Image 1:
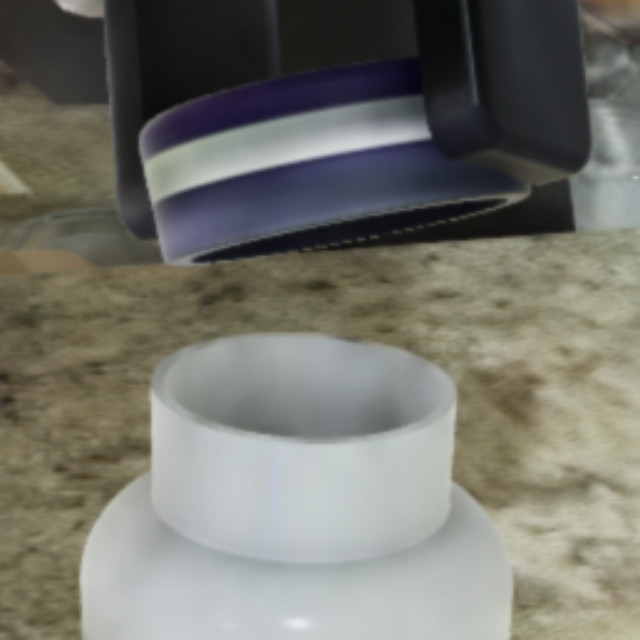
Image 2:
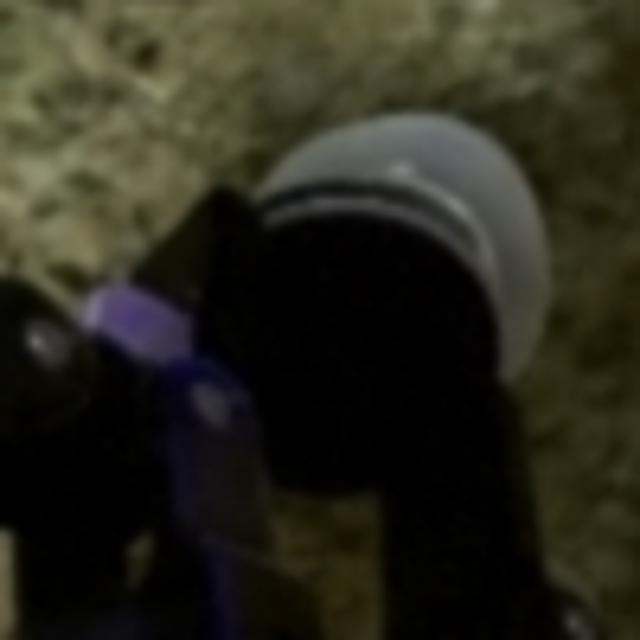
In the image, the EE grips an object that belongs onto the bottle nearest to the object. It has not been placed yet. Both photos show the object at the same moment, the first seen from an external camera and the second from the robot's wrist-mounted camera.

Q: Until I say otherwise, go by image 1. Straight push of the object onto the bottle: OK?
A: Not yet. Swing the object's tail end 13.9° right and 20.2° toward the camera, pivoting on its leading end. Move the object 4.3 mm left. Then guide it straight on.
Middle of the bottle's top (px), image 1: [305, 384]
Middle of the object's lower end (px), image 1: [350, 231]
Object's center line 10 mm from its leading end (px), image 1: [330, 137]
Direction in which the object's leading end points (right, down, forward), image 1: [0.19, 0.97, 0.18]
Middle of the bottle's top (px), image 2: [375, 299]
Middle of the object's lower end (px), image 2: [331, 317]
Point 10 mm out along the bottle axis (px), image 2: [369, 309]
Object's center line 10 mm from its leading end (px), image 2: [340, 355]
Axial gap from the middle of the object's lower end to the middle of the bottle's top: 17.7 mm
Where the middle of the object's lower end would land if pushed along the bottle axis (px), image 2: [345, 299]
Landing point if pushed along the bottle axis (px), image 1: [344, 385]
